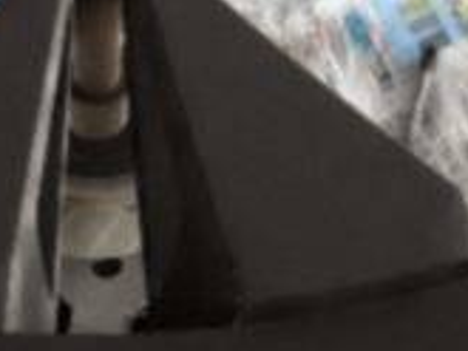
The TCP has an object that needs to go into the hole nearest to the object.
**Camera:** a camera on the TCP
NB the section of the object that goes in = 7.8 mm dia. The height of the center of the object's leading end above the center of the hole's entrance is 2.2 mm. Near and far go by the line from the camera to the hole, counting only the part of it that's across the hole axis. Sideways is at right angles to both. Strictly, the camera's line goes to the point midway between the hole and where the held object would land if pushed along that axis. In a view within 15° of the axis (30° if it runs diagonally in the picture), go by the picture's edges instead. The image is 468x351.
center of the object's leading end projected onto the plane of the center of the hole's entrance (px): (96, 251)

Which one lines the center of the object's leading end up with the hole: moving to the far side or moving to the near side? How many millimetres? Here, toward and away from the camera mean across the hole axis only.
near side, 5 mm

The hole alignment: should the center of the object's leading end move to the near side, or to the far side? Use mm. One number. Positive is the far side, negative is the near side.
-5
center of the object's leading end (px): (95, 249)
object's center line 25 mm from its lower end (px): (95, 208)

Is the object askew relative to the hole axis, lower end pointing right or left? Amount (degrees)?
left, 13°

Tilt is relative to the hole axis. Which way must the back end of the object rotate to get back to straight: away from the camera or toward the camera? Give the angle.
Toward the camera, 5°

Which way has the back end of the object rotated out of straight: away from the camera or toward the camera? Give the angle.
Away from the camera, 5°

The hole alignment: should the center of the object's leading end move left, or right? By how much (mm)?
0 mm
